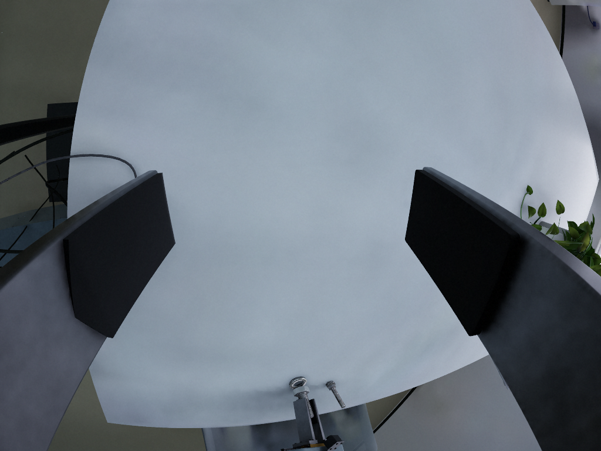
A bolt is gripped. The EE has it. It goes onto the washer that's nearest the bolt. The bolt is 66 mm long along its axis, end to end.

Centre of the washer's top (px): x=298, y=384
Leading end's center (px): x=300, y=388
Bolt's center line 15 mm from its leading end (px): x=302, y=395
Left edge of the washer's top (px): x=290, y=387
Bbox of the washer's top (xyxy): [289, 378, 307, 389]
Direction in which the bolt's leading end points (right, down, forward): [-0.27, -0.56, 0.79]
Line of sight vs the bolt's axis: 70°
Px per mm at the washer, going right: 0.5
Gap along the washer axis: 3.8 mm
